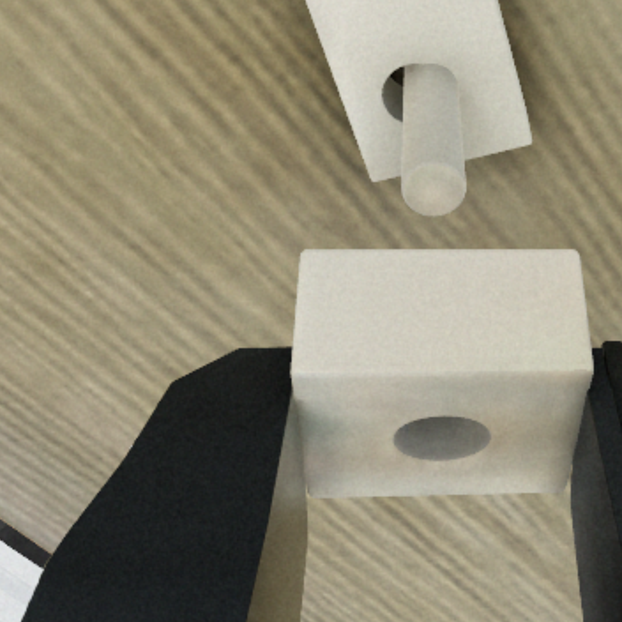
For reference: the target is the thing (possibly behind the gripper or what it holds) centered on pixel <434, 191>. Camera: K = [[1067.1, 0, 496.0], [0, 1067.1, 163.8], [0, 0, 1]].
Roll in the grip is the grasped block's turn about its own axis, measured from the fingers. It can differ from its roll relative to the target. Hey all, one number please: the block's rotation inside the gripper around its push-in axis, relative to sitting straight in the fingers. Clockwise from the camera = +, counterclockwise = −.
2°

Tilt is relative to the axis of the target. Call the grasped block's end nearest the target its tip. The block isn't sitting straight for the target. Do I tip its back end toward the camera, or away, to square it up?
Toward

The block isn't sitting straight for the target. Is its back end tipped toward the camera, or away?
Away

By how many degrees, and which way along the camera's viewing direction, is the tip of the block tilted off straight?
20° toward the camera

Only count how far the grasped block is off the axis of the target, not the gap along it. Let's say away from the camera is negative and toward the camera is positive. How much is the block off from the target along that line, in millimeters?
+0.8 mm
